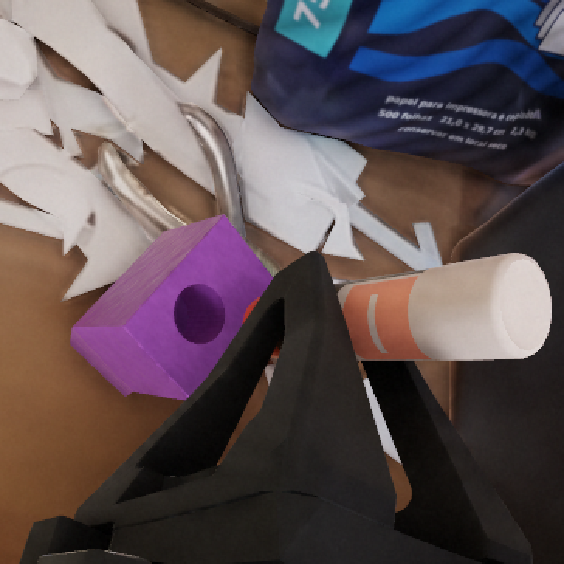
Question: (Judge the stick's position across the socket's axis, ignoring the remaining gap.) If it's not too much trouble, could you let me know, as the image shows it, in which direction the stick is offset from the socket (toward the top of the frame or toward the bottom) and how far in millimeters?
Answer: Toward the bottom of the frame, 4.6 mm

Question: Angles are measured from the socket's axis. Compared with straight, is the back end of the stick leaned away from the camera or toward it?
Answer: Toward the camera

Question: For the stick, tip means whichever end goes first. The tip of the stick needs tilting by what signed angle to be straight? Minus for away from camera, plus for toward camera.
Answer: +7°

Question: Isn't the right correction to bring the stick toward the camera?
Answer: Yes

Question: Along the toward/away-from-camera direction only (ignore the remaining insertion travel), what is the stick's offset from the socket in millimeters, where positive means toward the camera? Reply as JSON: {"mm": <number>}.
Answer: {"mm": -2.3}
